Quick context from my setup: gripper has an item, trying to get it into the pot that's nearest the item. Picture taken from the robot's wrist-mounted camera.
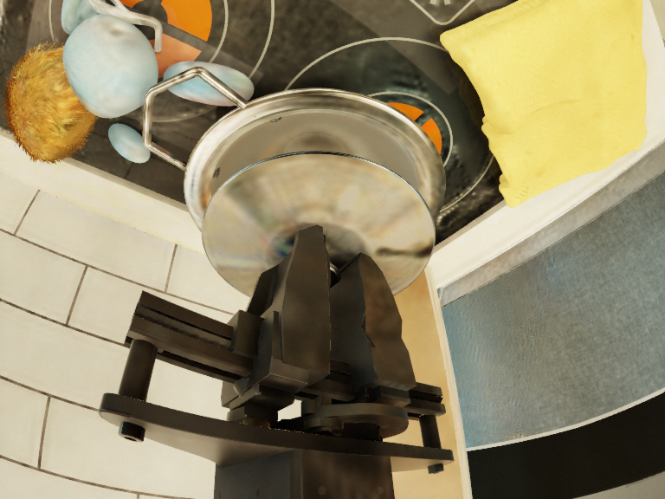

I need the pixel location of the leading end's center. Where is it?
(317, 251)

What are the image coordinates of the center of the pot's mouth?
(315, 210)

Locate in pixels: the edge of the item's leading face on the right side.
(431, 252)

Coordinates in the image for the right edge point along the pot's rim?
(425, 209)

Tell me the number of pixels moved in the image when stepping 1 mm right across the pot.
2.6

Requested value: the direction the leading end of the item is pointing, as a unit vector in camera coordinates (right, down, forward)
[-0.01, -0.75, 0.66]

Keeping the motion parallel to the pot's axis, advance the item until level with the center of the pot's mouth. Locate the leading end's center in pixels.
(316, 209)

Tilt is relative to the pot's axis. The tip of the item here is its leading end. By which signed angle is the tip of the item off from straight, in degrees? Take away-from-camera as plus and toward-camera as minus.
+5°

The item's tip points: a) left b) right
b

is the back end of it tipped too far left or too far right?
left

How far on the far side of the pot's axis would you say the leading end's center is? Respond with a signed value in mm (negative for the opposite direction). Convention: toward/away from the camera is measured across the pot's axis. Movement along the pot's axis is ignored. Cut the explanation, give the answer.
-0.1
